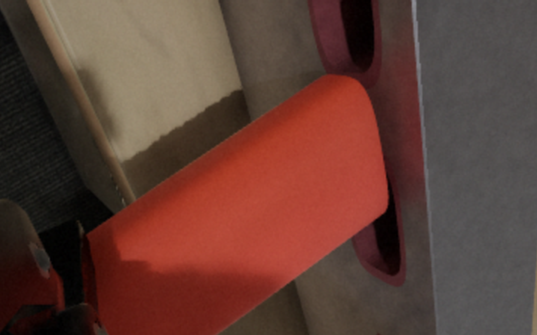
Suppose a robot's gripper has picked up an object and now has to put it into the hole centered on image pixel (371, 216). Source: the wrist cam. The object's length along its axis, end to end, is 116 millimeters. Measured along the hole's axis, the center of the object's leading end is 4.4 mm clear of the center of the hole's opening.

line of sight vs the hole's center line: 59°

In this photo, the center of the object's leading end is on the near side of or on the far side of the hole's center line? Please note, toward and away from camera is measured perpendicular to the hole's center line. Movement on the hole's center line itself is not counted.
near side

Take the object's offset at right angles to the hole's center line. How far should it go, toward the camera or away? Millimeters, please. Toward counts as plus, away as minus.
-17 mm
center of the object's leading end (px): (354, 148)

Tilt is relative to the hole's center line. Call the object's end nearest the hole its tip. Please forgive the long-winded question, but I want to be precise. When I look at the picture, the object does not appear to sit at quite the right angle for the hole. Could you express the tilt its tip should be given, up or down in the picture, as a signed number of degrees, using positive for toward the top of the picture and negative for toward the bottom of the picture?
-4°

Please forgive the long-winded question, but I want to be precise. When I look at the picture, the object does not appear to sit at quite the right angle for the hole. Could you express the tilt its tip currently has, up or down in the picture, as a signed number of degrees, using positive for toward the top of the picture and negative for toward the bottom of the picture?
+4°
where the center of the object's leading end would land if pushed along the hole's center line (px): (367, 140)
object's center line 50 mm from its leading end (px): (202, 254)
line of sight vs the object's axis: 57°
